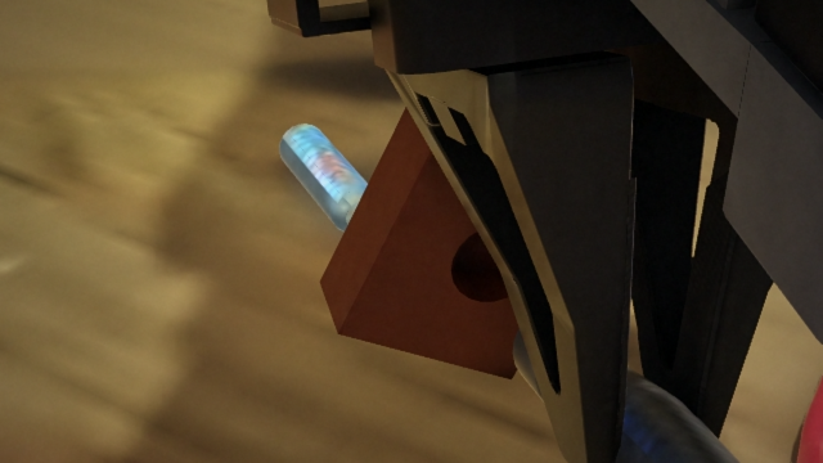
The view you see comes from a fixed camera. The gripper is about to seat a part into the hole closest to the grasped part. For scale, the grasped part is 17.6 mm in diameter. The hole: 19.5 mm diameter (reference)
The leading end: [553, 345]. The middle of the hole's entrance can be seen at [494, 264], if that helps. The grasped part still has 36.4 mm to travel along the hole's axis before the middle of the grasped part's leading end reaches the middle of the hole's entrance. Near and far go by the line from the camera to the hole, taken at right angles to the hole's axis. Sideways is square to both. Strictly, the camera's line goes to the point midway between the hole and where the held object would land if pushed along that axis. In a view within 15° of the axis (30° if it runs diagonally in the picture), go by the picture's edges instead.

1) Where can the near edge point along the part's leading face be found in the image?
[533, 312]
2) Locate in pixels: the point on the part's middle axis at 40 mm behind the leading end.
[644, 434]
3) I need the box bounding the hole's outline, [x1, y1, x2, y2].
[451, 225, 536, 301]
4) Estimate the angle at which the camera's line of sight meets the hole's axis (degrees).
36°
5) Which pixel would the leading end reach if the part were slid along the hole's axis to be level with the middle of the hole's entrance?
[498, 250]
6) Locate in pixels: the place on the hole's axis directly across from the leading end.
[548, 359]
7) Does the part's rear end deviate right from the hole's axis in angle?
yes
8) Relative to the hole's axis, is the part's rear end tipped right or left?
right
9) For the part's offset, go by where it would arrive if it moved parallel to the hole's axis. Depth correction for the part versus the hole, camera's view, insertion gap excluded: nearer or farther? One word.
farther
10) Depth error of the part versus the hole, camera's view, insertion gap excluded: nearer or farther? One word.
nearer
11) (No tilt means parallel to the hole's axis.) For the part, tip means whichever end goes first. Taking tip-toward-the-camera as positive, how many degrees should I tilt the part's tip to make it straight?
9 degrees
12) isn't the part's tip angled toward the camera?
no
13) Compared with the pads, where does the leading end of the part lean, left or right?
left
